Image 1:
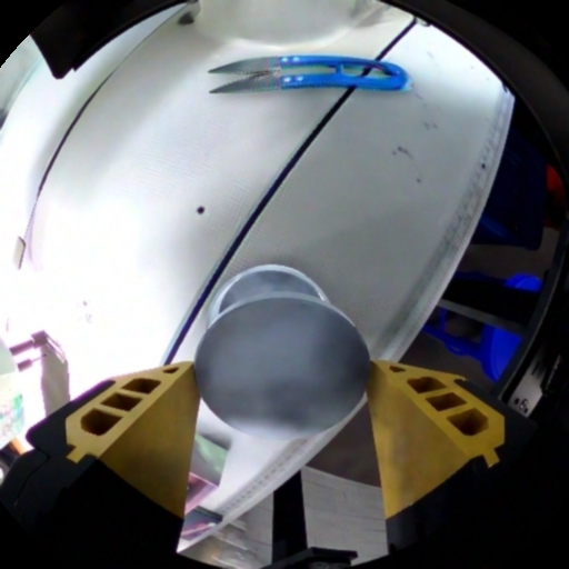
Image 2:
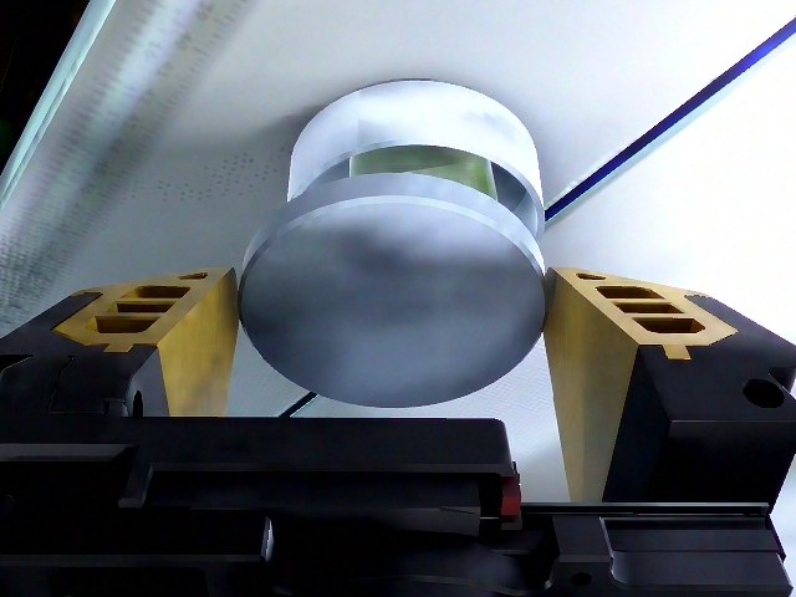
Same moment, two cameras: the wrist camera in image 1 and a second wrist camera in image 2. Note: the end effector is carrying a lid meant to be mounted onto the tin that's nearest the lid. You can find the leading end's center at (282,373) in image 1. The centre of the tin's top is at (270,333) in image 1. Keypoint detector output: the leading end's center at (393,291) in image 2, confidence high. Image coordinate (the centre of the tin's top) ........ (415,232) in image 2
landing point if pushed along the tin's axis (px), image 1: (282,350)

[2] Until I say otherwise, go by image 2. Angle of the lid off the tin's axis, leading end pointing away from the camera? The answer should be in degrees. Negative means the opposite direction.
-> +8
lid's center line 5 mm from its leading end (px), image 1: (282,380)

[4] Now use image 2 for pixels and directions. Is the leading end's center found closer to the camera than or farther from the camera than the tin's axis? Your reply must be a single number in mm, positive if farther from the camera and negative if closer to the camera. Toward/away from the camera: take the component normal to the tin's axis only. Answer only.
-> -9.1

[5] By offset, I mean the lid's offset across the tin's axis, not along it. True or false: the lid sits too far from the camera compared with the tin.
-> False

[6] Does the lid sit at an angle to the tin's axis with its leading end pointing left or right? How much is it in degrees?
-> 0 deg
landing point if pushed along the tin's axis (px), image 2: (393,208)
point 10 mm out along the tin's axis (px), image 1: (269,340)
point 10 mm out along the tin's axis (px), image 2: (415,264)
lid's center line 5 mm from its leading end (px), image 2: (393,308)
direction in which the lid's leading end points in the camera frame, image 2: [0.00, -0.73, 0.69]

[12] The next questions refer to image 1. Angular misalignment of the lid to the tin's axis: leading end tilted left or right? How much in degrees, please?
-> 1 deg left
